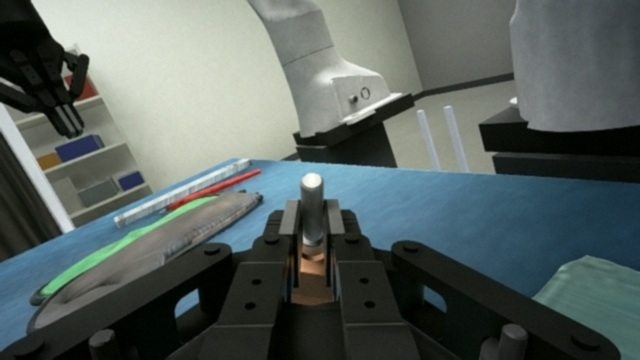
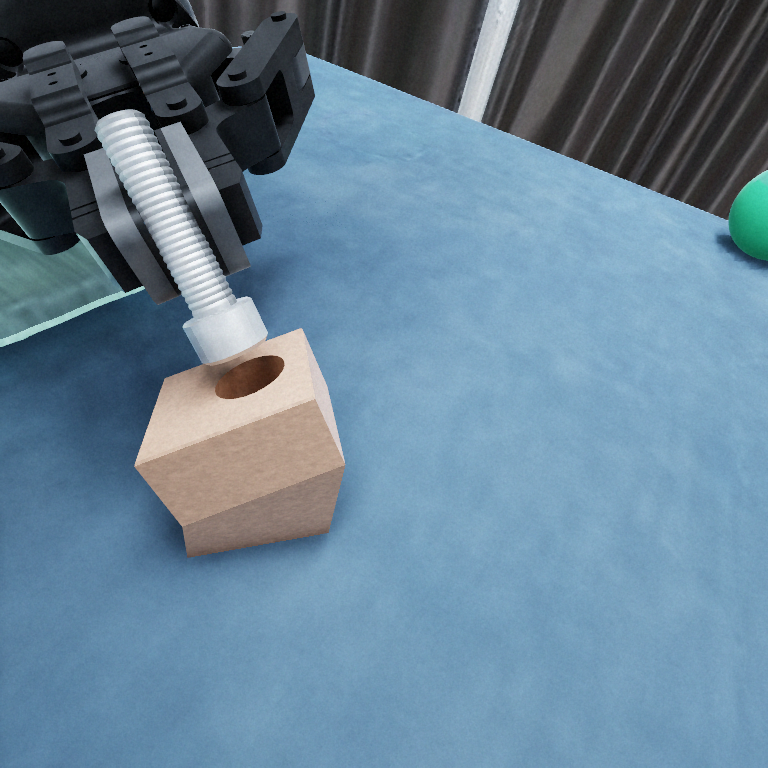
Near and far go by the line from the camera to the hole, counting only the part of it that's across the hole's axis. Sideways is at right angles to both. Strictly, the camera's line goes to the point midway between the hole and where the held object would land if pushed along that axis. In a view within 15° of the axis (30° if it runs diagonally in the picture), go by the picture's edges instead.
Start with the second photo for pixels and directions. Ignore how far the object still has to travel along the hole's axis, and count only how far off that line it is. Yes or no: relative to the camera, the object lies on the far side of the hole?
Yes

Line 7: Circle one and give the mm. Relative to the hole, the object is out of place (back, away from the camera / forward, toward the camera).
Back, away from the camera, 1.9 mm

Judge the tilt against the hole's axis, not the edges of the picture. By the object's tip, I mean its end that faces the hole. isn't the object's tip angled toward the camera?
yes

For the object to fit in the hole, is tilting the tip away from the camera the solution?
Yes

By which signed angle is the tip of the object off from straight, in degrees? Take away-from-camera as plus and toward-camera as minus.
-12°
